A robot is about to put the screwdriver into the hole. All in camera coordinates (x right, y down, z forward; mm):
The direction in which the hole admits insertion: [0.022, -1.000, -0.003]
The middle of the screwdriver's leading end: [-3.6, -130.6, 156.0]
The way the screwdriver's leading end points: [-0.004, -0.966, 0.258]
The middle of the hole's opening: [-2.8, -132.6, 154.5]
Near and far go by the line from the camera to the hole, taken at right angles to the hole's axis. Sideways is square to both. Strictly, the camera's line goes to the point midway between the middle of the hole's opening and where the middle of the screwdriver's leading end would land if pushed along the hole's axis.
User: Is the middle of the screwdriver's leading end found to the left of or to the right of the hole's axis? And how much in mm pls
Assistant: 0.7 mm left
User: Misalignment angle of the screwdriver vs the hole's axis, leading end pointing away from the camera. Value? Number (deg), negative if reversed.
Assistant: 15
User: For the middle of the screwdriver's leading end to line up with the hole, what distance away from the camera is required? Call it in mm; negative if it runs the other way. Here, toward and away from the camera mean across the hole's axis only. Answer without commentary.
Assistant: -1.5
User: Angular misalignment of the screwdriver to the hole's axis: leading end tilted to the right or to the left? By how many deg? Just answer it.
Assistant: 1 degree left
